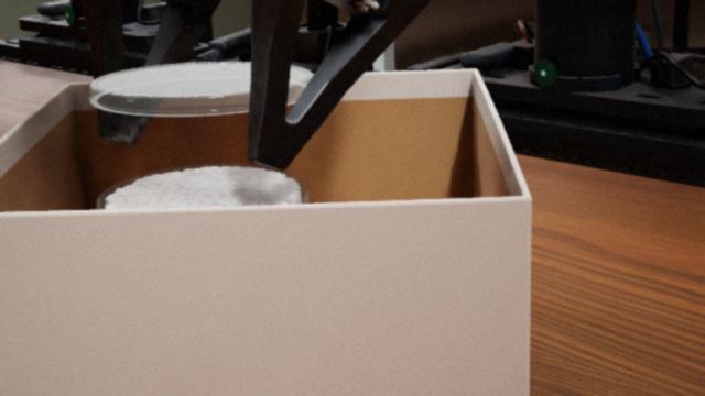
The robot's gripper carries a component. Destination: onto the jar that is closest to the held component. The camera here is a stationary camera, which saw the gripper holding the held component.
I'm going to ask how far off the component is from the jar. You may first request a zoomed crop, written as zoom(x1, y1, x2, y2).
zoom(10, 0, 360, 350)
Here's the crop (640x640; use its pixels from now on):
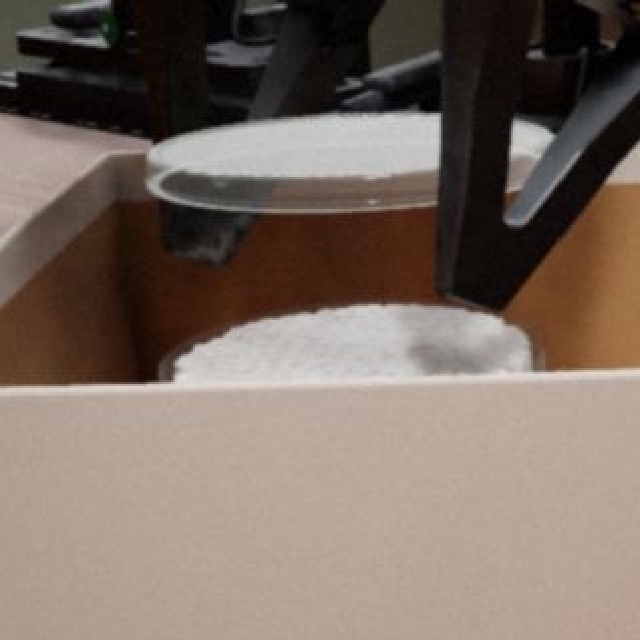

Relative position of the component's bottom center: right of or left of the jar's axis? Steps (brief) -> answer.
Bottom at (354, 174), jar at (352, 353)
Gap along the axis ≈ 33.6 mm
Pushed straight on, it lands at (368, 336)
Its miss has a component of 16.5 px right
Scale that way ≈ 5.05 px/mm
Offset = 16.5 / 5.05 = 3.3 mm
Answer: right

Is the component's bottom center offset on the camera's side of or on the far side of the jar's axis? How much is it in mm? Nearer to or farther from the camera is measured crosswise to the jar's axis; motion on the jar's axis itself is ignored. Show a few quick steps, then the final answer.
Bottom at (354, 174), jar at (352, 353)
Gap along the axis ≈ 33.6 mm
Pushed straight on, it lands at (368, 336)
Its miss has a component of 15.5 px away from the camera
Scale that way ≈ 1.47 px/mm
Offset = 15.5 / 1.47 = 10.5 mm
Answer: far side, 10.5 mm

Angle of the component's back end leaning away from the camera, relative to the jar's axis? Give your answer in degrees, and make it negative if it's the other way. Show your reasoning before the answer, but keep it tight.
If it were straight, the component would be seen about 77° from end-on
It's seen about 80° from end-on
Its back end leans 80 - 77 = 3° away from the camera, so its bottom points towards the camera
Answer: 3

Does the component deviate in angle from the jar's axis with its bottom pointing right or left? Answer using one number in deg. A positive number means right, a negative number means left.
-1
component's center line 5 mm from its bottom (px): (353, 148)
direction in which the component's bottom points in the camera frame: [0.02, 0.97, 0.26]
